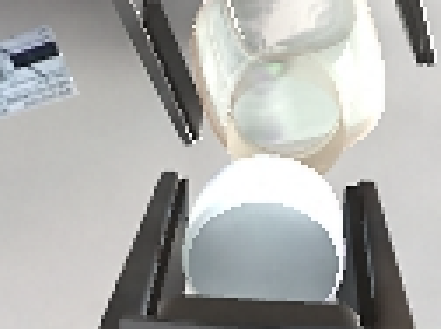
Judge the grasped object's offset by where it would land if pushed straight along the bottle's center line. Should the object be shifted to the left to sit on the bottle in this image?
No
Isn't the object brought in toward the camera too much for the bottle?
No
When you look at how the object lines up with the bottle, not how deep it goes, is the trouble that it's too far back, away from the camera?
Yes
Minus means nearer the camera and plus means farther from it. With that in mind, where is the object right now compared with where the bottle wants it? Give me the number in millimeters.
+13.0 mm
